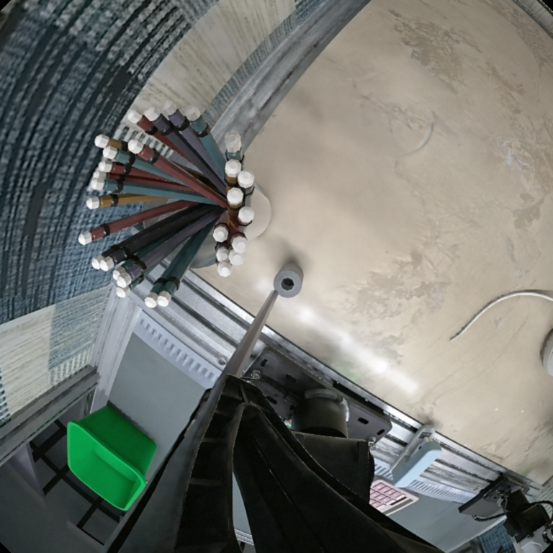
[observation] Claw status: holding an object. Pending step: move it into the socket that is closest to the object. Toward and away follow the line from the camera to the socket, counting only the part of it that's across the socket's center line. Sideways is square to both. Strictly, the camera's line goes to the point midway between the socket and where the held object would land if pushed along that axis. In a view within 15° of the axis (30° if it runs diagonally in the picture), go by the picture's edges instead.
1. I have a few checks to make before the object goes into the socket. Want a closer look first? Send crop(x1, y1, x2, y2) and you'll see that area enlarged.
crop(230, 240, 330, 340)
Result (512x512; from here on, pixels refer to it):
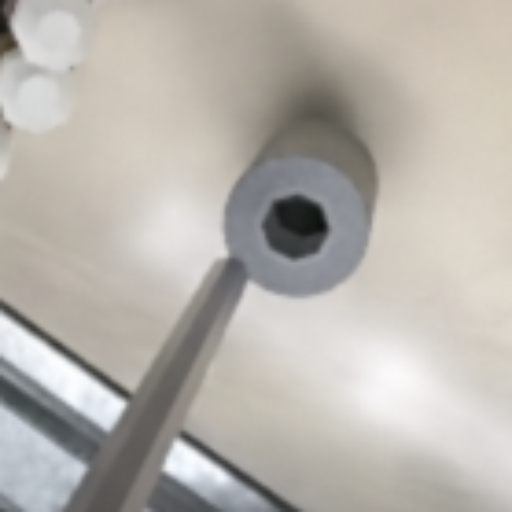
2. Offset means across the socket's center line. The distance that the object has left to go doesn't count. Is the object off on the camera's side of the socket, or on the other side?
the other side
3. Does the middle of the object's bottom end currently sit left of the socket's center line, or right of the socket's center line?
Left
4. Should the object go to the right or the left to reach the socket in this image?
The right
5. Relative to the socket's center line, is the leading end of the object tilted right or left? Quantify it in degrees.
Left, 1°
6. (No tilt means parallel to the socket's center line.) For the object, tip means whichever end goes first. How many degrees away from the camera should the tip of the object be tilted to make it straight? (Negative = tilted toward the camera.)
-4°
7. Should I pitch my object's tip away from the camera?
No.
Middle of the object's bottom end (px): (229, 275)
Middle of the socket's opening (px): (295, 227)
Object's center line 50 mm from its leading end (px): (186, 354)
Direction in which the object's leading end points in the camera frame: [0.11, -0.15, 0.98]
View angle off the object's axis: 14°
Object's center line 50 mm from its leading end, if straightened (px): (173, 373)
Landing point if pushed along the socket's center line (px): (244, 248)
